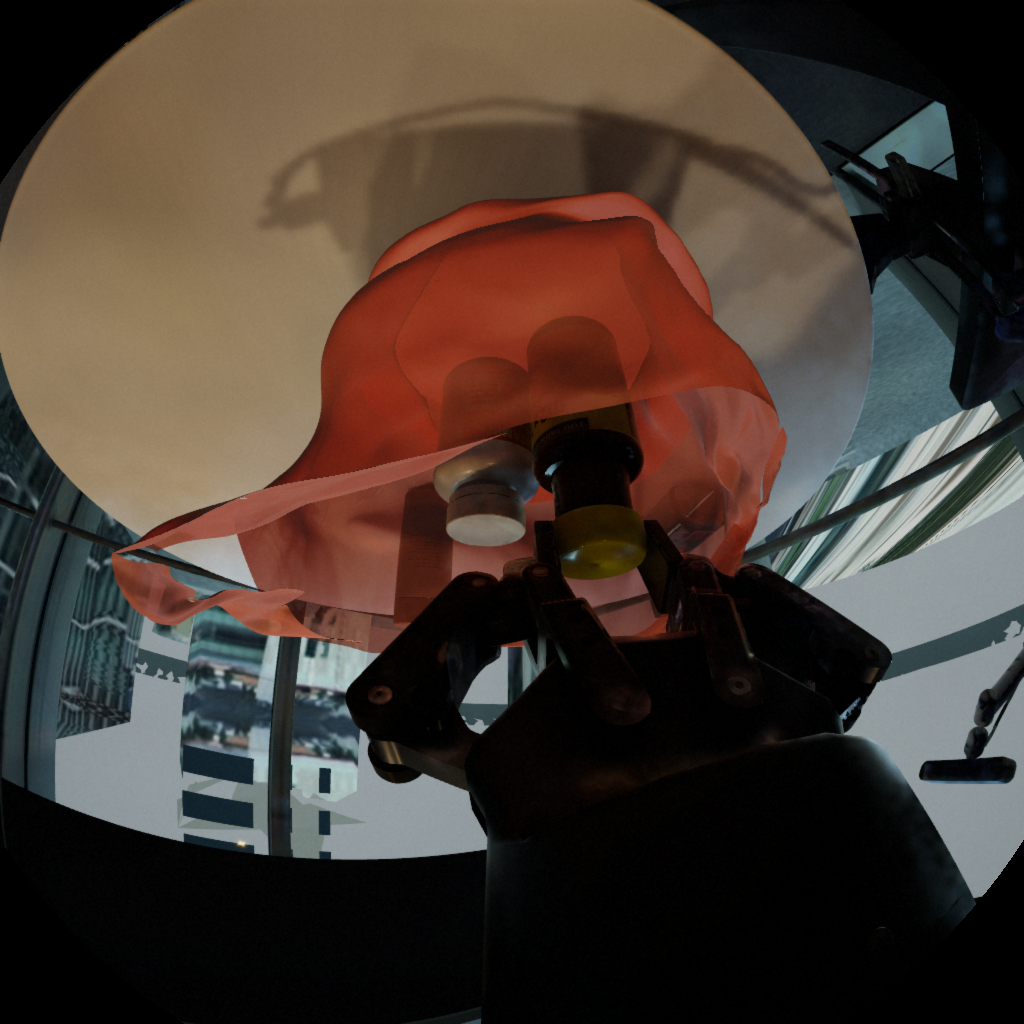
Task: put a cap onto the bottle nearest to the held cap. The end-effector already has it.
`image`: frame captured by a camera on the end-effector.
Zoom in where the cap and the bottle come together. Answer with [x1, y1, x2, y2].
[520, 450, 650, 580]
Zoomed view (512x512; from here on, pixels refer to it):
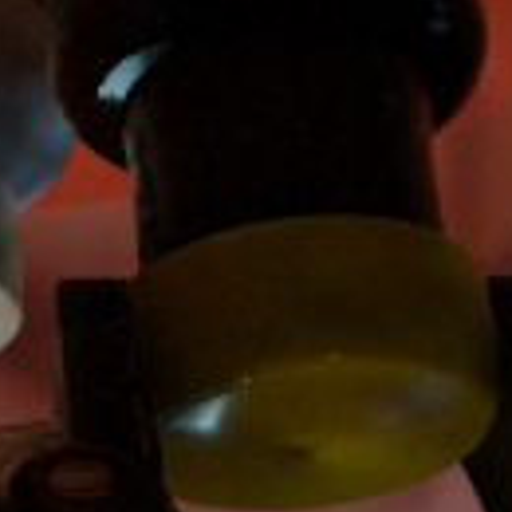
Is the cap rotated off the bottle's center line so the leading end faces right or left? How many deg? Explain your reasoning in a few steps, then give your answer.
Leading end at (295, 315)
10 mm back along its center line: (306, 403)
If it were straight, that would be at (304, 406)
The difference has a component of 2.6 px right
At about 9.86 px/mm, that's 2.6 / 9.86 = 0.3 mm
Its tail end leans asin(0.3 / 10) = 2° that way, so its leading end points left
Answer: 2° left
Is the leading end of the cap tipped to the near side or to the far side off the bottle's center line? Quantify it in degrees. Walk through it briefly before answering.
If it were straight, the cap would be seen about 67° from end-on
It's seen about 63° from end-on
Its tail end leans 67 - 63 = 4° to the near side, so its leading end points to the far side
Answer: 4° to the far side
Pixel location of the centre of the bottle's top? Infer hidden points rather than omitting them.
(295, 280)
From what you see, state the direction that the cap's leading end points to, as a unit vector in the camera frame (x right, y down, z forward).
[-0.02, -0.86, 0.51]
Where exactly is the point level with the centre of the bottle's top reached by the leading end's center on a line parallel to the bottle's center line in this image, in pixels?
(291, 280)
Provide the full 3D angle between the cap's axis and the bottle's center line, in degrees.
4
